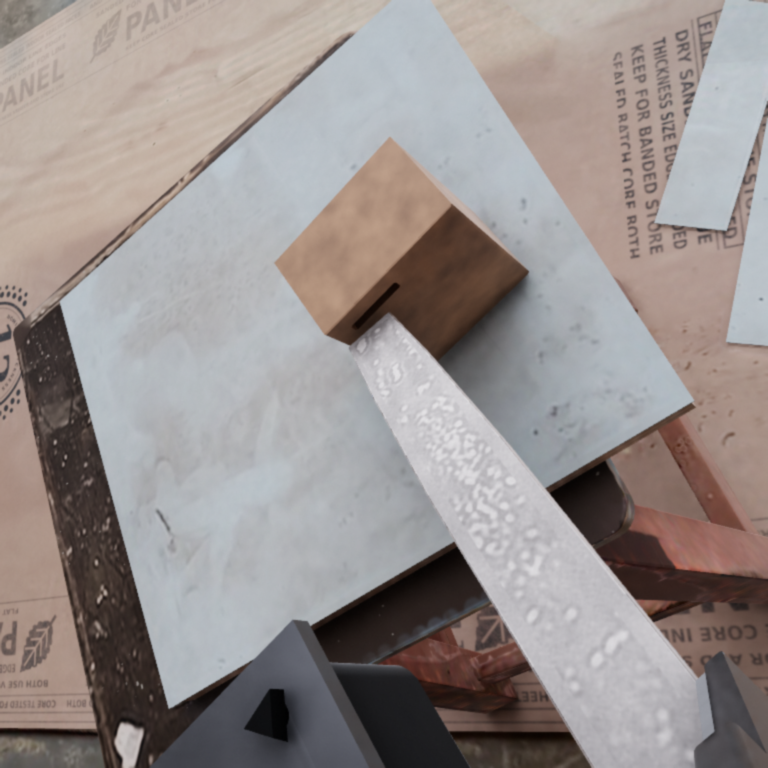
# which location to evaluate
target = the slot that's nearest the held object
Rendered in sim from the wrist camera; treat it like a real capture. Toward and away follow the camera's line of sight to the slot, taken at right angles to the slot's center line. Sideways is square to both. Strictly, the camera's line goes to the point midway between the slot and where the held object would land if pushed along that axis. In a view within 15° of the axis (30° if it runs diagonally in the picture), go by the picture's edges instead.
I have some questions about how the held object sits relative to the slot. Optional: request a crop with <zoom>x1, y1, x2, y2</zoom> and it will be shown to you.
<zoom>250, 190, 560, 500</zoom>
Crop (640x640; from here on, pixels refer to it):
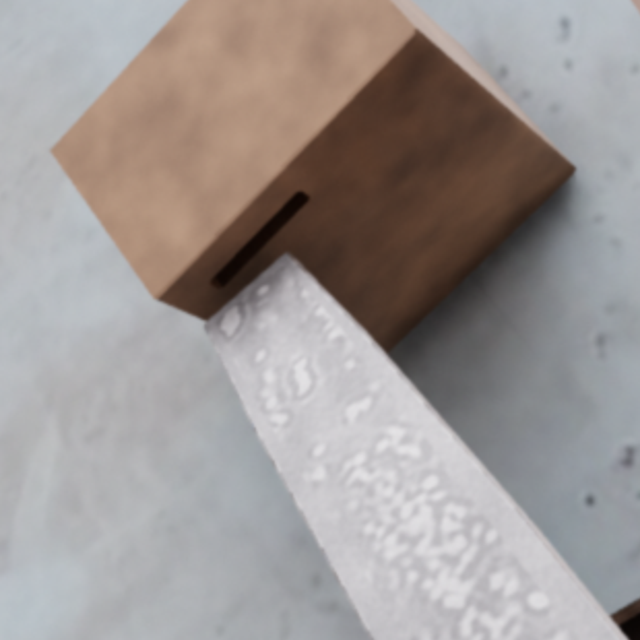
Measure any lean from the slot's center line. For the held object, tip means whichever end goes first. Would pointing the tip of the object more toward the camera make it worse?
No
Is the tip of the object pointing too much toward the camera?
No
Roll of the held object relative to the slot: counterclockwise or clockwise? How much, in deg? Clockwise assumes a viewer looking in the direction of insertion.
9.4° clockwise
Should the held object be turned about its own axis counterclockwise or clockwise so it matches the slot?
Counterclockwise
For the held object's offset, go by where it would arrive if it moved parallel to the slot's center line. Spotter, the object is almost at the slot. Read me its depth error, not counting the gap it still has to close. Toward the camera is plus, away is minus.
-4 mm
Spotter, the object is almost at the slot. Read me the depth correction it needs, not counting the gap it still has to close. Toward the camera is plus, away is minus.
+4 mm
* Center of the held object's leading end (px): (249, 293)
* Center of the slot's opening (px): (259, 240)
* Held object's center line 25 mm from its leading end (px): (304, 369)
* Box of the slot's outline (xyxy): [207, 189, 311, 290]
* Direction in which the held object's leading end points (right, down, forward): [-0.36, -0.54, 0.76]
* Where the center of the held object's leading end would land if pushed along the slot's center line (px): (235, 274)
